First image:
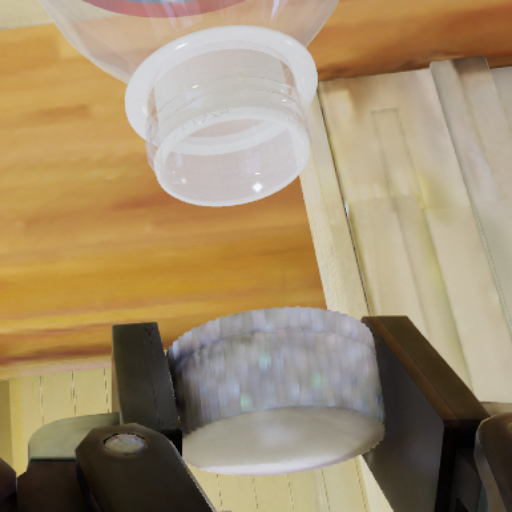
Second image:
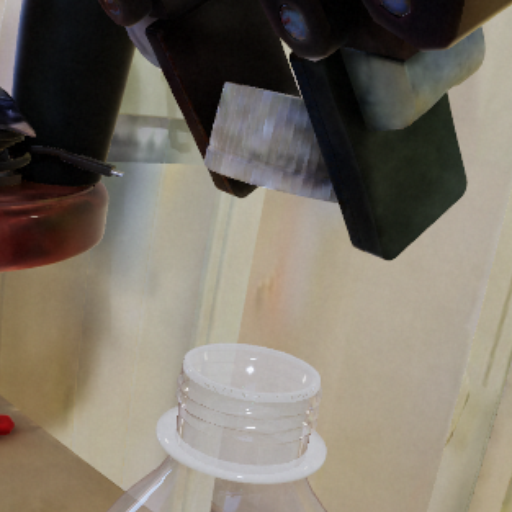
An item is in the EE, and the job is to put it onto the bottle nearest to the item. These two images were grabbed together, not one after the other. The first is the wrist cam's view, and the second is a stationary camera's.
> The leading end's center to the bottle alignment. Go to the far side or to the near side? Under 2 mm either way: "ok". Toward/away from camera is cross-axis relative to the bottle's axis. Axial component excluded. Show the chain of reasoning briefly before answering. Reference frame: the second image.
The second image: leading end at (290, 183), bottle at (253, 367)
The first image: leading end at (267, 351), bottle at (232, 163)
Let g be the gap along the axis, d the offset away from the second image's camera, and s the offset to the right in the second image
s ≈ 0.5 mm
In the second image it looks 31.7 mm out along the axis: 0.94 g + 0.35 d = 31.7
In the first image it looks 0.4 mm across the axis (right is positive): 0.56 d - 0.83 s = 0.4
Solving: g = 33.2 mm, d = 1.5 mm
So: ok

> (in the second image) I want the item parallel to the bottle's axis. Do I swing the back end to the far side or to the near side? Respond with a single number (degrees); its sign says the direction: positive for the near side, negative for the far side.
1

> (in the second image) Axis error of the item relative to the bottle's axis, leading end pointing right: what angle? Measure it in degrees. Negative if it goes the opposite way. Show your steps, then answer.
Leading end at (290, 183)
10 mm back along its center line: (305, 126)
If it were straight, that would be at (302, 126)
The difference has a component of 2.8 px right
At about 5.97 px/mm, that's 2.8 / 5.97 = 0.5 mm
Its back end leans asin(0.5 / 10) = 3° that way, so its leading end points left
So: -3

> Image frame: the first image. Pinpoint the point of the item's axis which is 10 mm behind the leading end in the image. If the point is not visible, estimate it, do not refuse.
(275, 414)

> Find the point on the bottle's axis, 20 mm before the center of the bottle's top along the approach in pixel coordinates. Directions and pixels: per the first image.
(250, 269)

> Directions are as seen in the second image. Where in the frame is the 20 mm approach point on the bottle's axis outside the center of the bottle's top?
(272, 259)

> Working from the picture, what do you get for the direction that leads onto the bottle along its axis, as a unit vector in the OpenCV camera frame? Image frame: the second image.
[-0.22, 0.91, 0.36]

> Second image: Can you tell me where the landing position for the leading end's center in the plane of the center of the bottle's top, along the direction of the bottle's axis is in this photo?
(256, 364)

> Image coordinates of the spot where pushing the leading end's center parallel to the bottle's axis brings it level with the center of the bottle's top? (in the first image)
(235, 168)

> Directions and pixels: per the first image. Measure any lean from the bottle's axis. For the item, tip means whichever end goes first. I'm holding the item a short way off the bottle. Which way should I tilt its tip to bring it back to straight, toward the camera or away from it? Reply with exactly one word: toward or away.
away

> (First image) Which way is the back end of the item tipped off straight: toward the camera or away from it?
The back end is tipped away from the camera.
